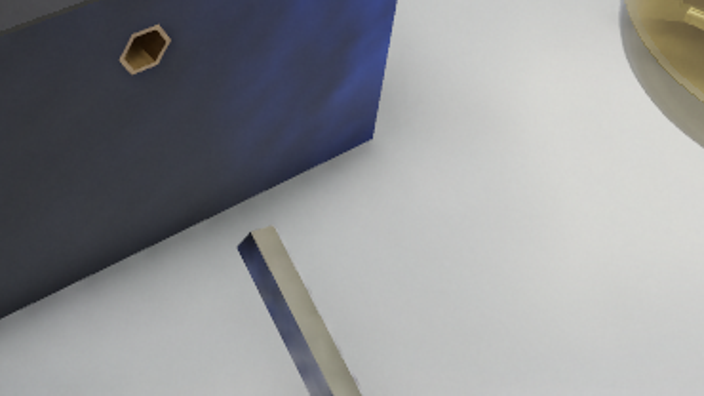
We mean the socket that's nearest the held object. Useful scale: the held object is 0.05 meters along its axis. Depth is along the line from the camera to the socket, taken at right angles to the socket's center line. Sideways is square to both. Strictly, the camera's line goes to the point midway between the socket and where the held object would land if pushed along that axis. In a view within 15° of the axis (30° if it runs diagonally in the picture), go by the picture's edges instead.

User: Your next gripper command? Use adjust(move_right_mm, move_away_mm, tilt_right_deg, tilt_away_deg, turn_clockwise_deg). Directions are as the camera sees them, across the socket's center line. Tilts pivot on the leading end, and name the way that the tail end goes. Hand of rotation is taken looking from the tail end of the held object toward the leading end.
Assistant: adjust(5.3, -0.5, 13, -2, 0)
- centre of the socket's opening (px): x=145, y=50
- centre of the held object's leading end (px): x=258, y=239
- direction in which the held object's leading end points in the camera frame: [-0.43, -0.72, 0.55]

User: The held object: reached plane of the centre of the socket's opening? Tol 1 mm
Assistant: no
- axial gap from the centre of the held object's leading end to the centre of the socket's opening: 31 mm
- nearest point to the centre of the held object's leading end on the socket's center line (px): x=291, y=205
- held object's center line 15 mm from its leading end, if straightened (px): x=341, y=331
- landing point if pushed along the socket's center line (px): x=115, y=80
